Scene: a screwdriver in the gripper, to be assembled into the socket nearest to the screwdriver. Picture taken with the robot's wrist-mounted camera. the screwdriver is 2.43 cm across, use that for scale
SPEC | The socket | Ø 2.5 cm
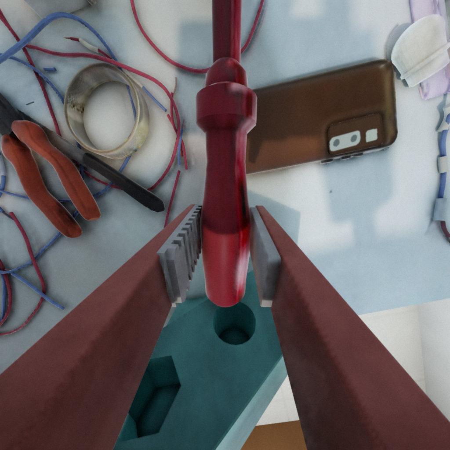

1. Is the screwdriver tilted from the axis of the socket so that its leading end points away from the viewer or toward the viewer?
Toward
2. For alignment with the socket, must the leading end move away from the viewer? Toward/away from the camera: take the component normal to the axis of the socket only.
No
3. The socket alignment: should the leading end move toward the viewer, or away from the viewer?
Toward
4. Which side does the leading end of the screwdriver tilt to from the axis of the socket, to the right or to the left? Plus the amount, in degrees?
Left, 2°
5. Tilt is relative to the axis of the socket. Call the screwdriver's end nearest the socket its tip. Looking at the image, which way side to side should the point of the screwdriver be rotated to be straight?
Right
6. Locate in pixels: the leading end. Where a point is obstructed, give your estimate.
(225, 294)
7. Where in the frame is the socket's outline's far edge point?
(233, 300)
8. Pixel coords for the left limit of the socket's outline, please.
(212, 319)
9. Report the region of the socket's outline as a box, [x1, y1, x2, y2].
[212, 300, 256, 344]
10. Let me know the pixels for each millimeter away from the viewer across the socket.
1.7
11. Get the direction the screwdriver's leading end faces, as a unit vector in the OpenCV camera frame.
[0.00, 0.94, 0.33]
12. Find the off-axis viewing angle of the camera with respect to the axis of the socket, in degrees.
33°
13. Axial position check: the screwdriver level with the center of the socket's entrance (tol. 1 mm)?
No
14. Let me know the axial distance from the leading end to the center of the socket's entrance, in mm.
14 mm
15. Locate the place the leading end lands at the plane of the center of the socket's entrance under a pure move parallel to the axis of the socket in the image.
(225, 311)
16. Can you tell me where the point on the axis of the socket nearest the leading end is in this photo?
(234, 303)
